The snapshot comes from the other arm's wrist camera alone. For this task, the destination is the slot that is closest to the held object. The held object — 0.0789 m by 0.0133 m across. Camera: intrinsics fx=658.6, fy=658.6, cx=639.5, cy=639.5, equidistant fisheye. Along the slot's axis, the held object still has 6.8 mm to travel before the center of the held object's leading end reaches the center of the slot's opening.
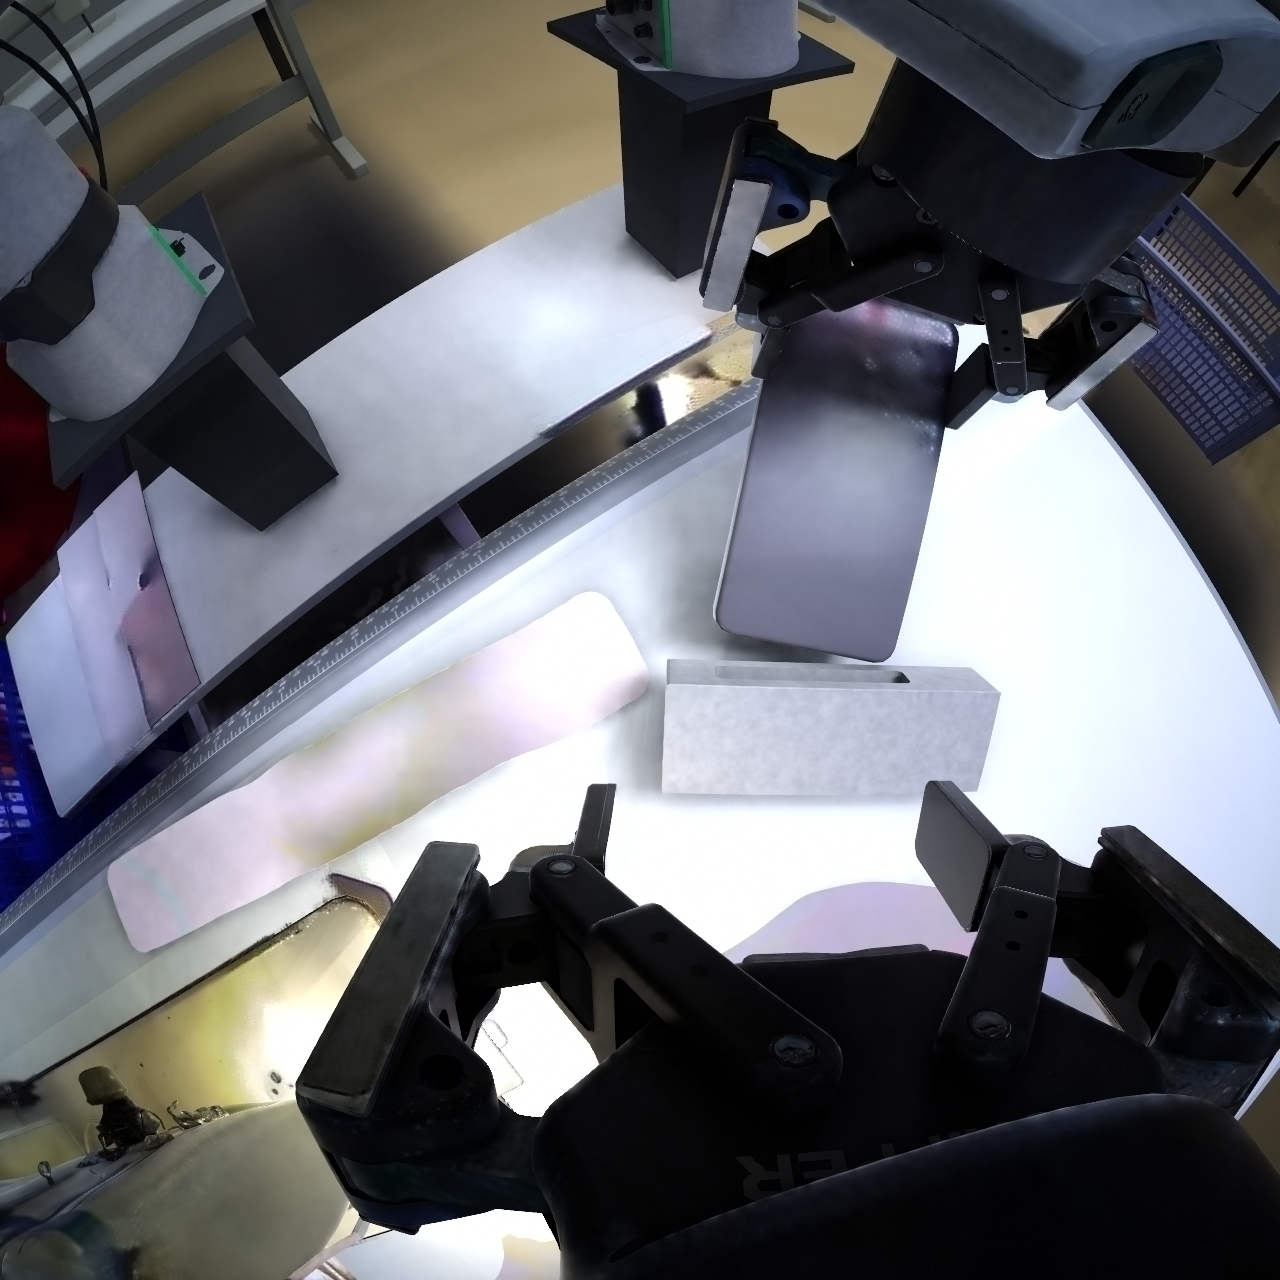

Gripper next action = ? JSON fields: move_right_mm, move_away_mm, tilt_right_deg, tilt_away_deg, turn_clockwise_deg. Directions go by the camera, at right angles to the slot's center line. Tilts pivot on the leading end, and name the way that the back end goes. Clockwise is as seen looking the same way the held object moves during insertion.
{"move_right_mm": 6.4, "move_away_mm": -13.6, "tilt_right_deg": -8, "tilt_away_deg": -7, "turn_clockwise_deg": 1}
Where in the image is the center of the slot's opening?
(814, 674)
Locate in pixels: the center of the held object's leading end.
(801, 646)
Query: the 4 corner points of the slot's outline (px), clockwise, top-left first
(713, 665), (900, 670), (912, 683), (716, 678)
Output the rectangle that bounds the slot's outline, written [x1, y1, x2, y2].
[713, 665, 912, 683]
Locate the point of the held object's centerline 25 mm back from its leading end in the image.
(815, 588)
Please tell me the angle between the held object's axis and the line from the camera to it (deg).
79.6 degrees
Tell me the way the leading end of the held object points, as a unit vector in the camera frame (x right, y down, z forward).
[-0.19, 0.96, 0.22]
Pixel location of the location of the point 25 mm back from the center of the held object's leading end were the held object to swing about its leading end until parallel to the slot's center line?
(807, 587)
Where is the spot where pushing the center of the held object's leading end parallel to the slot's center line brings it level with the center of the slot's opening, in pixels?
(800, 662)
